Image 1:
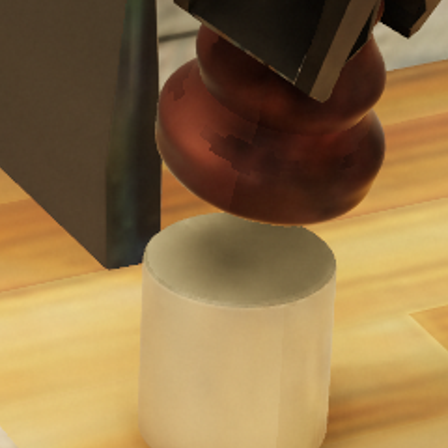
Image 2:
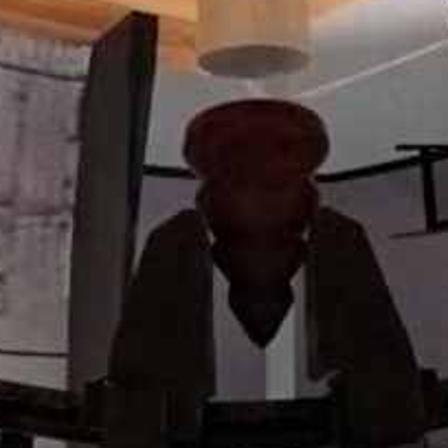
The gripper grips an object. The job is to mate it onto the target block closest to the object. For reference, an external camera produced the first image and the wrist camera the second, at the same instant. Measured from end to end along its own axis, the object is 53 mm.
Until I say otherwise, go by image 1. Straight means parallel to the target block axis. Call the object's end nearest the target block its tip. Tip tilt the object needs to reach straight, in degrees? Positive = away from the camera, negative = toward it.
-7°

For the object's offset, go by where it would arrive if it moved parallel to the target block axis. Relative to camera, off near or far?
Near

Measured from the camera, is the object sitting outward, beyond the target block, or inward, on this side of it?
Inward

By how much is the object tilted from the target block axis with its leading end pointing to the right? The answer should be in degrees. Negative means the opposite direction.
-11

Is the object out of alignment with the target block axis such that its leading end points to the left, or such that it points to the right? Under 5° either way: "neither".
Left

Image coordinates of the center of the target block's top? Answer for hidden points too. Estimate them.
(240, 256)

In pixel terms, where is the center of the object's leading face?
(259, 170)

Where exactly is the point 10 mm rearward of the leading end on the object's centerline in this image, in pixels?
(275, 114)

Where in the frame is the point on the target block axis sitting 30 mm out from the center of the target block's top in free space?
(249, 73)

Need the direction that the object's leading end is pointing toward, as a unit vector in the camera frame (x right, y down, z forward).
[-0.23, 0.79, 0.57]

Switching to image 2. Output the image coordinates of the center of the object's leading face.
(254, 121)

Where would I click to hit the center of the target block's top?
(254, 64)

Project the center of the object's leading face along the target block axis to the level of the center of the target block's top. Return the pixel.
(253, 61)

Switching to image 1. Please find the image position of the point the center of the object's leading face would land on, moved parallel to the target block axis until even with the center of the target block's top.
(254, 260)

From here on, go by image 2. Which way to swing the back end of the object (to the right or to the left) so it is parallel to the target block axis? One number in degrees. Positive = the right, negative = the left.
-1

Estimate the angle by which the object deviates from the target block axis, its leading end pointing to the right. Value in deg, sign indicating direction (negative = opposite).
-1
